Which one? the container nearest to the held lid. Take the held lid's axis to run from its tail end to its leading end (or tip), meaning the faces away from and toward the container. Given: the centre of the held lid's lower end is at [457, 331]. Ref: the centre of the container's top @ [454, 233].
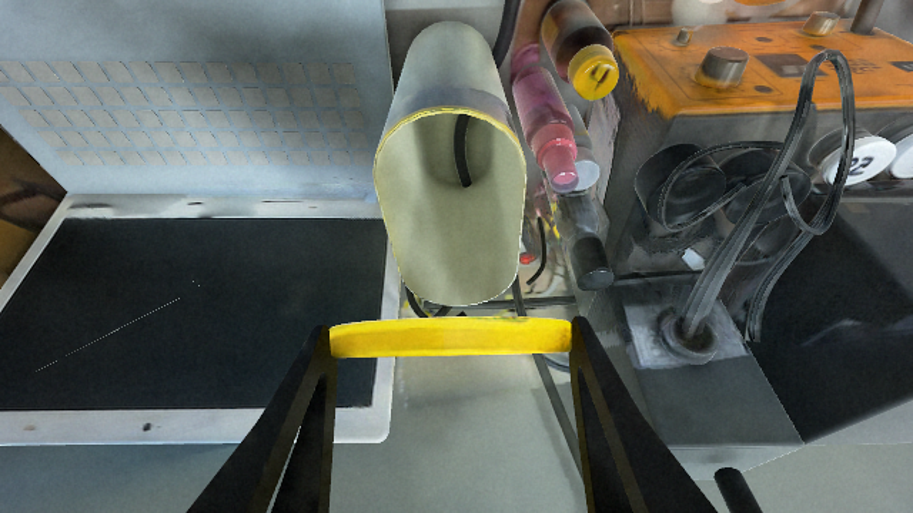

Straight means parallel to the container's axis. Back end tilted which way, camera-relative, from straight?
Away from the camera.

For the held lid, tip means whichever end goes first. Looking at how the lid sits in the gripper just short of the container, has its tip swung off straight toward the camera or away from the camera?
Its tip has swung 26° toward the camera.

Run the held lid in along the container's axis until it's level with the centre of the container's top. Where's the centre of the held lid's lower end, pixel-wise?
[455, 228]

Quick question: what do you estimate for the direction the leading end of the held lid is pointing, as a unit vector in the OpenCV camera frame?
[-0.02, -0.97, 0.26]

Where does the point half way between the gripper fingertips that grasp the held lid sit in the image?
[448, 325]

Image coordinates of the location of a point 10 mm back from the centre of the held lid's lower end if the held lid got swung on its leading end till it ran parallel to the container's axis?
[457, 350]

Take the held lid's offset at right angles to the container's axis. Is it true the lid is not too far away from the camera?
Yes

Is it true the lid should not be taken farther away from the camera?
No

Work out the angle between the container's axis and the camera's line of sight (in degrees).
45

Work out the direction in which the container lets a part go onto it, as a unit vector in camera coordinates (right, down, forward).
[-0.01, -0.75, 0.66]

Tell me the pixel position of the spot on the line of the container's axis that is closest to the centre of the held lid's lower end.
[456, 336]

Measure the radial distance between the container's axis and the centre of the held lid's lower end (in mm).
4.6
